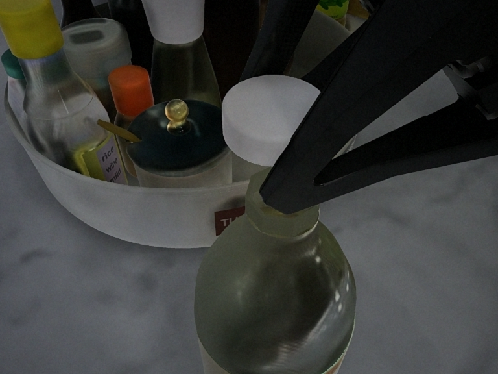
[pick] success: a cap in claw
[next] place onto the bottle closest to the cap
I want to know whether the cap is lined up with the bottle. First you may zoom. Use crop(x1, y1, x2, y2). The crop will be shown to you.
crop(200, 70, 390, 260)
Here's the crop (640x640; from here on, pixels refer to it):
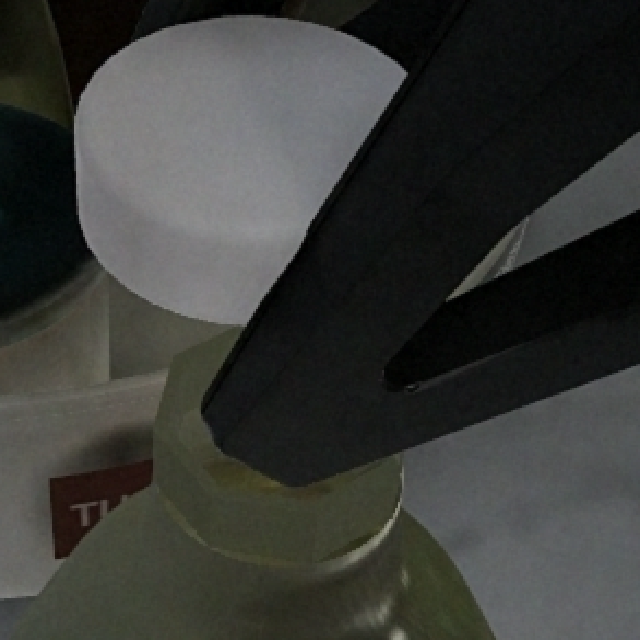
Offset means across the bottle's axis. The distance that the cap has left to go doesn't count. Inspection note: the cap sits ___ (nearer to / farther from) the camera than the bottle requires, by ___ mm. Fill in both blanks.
Farther from, 7 mm
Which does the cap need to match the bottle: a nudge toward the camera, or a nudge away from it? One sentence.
It needs a nudge toward the camera.
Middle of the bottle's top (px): x=283, y=410
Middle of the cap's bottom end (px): x=249, y=213
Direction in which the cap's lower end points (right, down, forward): [-0.01, 0.67, 0.74]
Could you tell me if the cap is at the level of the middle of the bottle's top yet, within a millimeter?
No
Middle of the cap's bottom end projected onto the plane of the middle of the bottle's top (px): x=240, y=359
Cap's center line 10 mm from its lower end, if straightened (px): x=254, y=125
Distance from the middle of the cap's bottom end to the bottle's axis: 8 mm
